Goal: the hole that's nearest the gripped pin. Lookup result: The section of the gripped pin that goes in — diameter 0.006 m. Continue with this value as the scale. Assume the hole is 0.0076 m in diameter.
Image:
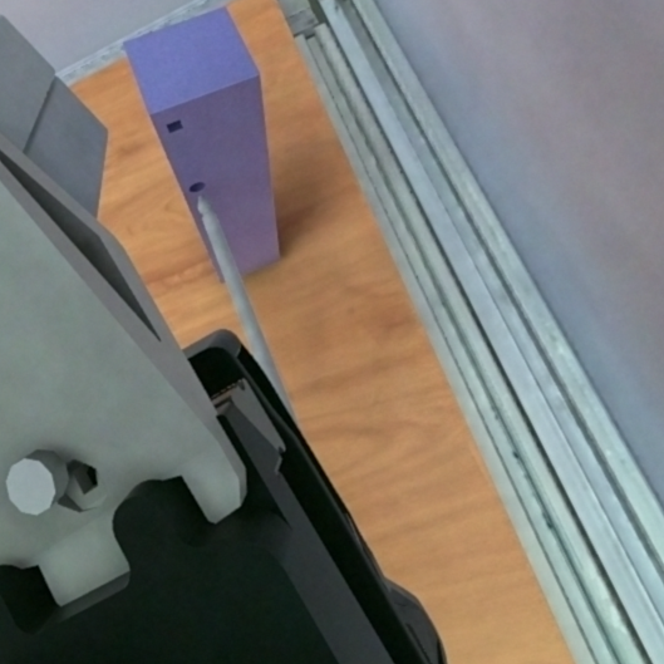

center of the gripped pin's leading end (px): (201, 196)
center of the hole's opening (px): (197, 187)
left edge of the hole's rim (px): (189, 190)
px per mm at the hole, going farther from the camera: 1.2
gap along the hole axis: 5 mm
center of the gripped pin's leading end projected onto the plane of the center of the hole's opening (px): (197, 187)

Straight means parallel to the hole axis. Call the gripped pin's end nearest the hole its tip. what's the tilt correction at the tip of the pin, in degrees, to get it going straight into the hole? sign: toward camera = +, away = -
+9°

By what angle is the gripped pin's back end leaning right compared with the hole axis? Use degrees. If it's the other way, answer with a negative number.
0
